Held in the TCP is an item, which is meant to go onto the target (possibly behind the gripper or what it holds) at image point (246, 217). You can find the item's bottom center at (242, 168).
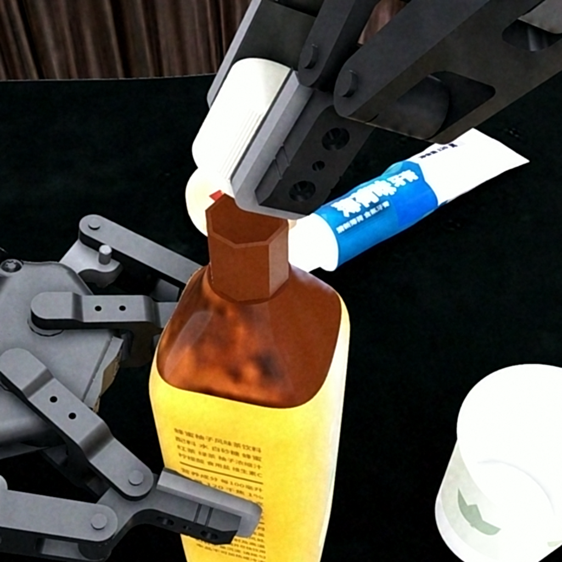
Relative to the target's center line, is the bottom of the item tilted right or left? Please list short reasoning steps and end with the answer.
Bottom at (242, 168)
10 mm back along its center line: (259, 139)
If it were straight, that would be at (241, 138)
The difference has a component of 17.7 px right
At about 3.88 px/mm, that's 17.7 / 3.88 = 4.6 mm
Its tail end leans asin(4.6 / 10) = 27° that way, so its bottom points left
Final answer: Left
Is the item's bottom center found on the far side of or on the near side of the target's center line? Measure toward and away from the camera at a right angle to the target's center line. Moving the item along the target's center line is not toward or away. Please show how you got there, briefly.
Bottom at (242, 168), target at (246, 217)
Gap along the axis ≈ 10.7 mm
Pushed straight on, it lands at (244, 197)
Its miss has a component of 19.8 px to the far side
Scale that way ≈ 2.54 px/mm
Offset = 19.8 / 2.54 = 7.8 mm
Final answer: Far side
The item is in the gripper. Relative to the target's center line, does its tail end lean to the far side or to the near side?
Far side
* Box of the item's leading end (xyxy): [192, 131, 291, 206]
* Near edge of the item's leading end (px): (246, 203)
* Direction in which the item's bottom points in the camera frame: [-0.45, 0.65, 0.61]
